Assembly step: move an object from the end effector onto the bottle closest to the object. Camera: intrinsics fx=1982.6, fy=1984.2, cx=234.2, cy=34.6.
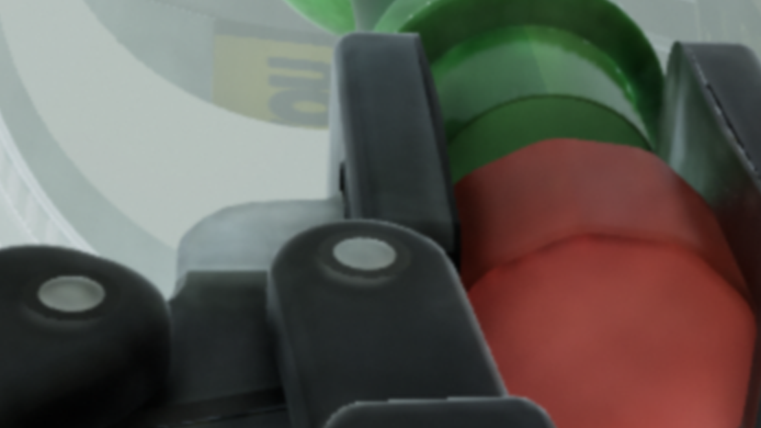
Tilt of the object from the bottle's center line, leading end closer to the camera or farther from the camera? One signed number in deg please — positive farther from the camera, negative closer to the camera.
1.5
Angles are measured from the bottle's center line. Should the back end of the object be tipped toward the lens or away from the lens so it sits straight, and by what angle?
Away from the lens, 1.5°
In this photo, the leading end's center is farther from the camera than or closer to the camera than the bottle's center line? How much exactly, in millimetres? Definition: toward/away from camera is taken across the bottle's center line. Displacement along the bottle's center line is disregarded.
closer, 2 mm
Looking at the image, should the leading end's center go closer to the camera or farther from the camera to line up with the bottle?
farther
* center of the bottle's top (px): (542, 204)
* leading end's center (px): (565, 273)
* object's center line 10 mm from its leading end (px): (588, 343)
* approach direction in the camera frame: [-0.02, -0.42, 0.91]
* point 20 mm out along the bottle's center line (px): (586, 336)
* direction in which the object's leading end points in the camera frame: [-0.01, -0.40, 0.92]
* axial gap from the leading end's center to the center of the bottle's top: 14 mm
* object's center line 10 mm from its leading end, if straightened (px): (589, 346)
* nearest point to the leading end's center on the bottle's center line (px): (572, 295)
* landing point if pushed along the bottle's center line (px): (536, 183)
